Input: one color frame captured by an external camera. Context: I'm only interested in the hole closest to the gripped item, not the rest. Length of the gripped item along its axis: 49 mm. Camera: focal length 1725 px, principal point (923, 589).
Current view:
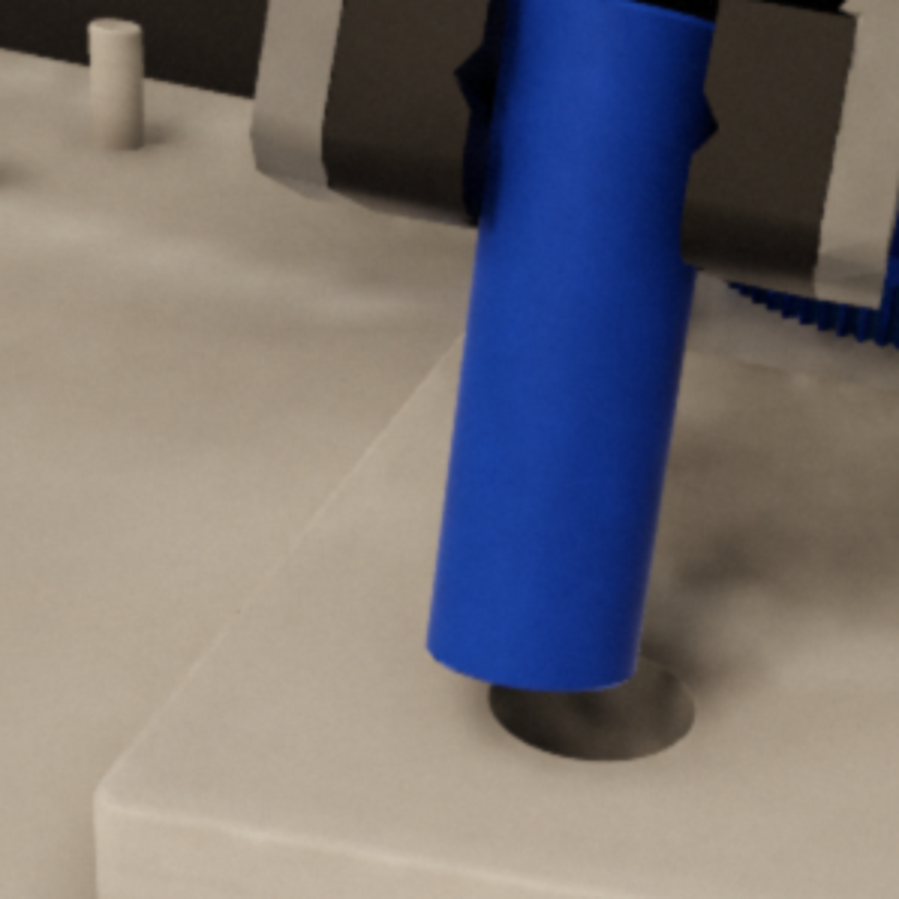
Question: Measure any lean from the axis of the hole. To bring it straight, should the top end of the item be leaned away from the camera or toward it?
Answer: Lean it 16.5 degrees toward the camera.
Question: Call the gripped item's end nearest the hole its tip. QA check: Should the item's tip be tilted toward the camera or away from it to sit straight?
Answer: The tip should be tilted 16.5° away from the camera.
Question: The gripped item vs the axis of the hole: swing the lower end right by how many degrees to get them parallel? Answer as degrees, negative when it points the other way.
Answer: 1.8
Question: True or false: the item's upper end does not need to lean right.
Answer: true
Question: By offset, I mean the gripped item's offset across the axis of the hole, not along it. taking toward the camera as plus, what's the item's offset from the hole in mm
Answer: +6 mm
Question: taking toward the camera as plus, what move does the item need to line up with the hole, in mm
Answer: -6 mm
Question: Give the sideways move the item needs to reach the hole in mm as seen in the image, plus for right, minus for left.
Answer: +5 mm
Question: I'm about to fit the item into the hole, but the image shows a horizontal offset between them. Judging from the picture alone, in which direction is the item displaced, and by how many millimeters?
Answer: Left, 5 mm.
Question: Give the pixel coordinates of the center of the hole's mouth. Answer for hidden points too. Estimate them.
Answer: (593, 700)
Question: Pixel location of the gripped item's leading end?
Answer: (531, 661)
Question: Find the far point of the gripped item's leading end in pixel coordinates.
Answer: (535, 635)
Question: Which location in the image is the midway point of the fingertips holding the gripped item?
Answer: (581, 263)
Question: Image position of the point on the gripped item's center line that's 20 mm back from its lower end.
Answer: (567, 408)
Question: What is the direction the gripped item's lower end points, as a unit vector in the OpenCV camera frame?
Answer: [-0.18, 0.96, 0.20]
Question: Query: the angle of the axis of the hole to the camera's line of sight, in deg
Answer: 56.5
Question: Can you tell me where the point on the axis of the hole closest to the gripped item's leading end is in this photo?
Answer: (602, 627)
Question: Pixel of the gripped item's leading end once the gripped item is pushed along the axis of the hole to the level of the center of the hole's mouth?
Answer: (523, 736)
